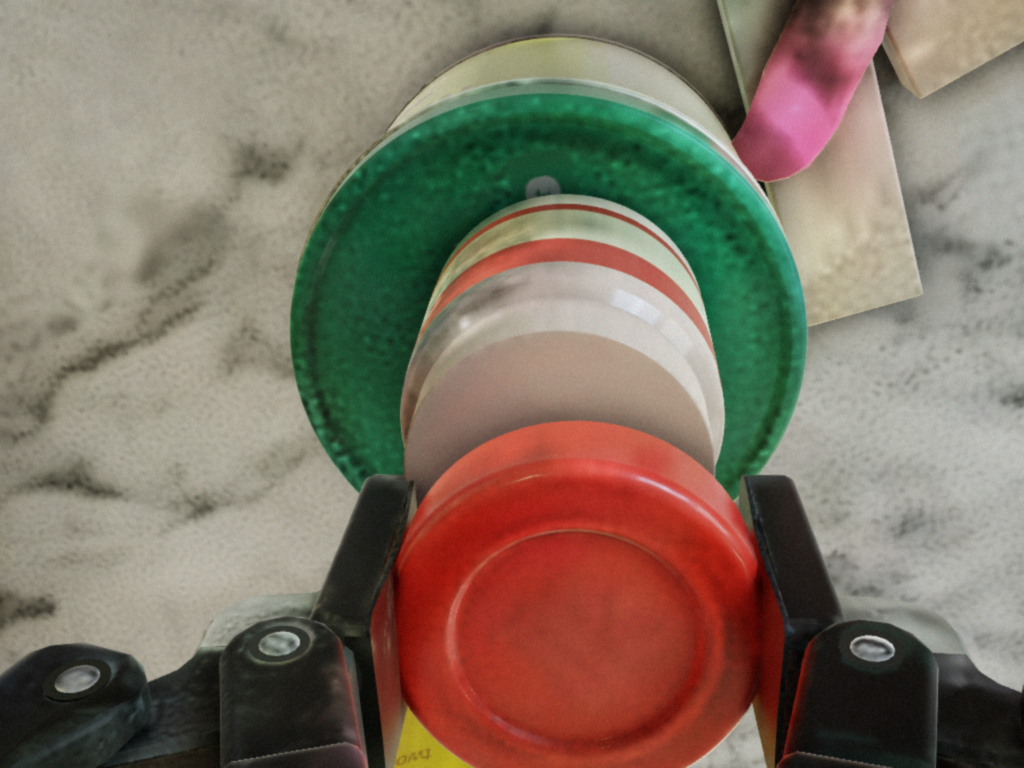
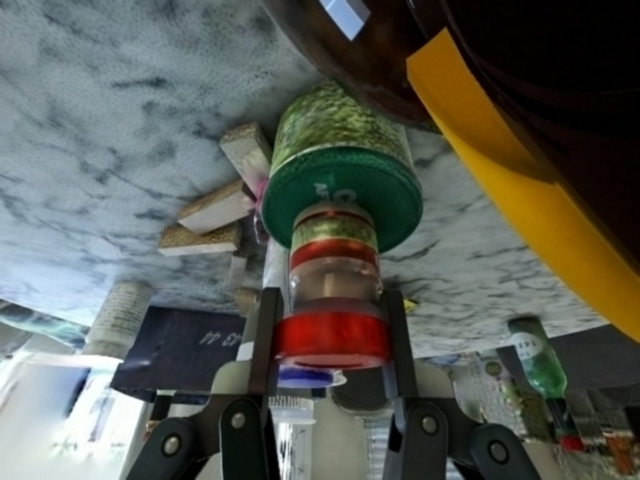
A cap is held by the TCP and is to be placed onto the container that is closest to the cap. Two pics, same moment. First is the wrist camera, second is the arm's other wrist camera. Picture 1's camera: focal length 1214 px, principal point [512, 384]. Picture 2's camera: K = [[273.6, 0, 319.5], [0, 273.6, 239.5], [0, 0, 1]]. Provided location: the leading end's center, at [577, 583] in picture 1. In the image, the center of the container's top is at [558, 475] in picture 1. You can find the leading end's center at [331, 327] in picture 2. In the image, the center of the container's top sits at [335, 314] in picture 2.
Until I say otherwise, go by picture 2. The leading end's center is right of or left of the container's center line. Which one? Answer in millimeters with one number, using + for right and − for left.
-1.9

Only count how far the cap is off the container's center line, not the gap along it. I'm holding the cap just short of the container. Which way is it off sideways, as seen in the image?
Left.

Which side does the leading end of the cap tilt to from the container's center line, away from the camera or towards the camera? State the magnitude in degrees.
Towards, 4°

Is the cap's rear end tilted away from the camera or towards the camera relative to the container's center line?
Away

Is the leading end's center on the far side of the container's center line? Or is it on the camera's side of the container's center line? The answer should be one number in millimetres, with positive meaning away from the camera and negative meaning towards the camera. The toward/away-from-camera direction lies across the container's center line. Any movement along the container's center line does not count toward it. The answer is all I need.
-10.4

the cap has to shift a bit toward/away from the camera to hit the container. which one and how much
away, 10.4 mm
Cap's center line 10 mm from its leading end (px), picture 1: [575, 627]
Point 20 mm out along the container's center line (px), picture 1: [554, 560]
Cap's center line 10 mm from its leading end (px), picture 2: [331, 353]
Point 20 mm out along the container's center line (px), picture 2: [336, 362]
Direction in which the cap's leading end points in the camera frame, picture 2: [0.01, -0.85, 0.52]
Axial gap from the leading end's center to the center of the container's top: 9.0 mm
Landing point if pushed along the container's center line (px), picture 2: [331, 306]
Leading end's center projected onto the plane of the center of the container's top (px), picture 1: [578, 544]
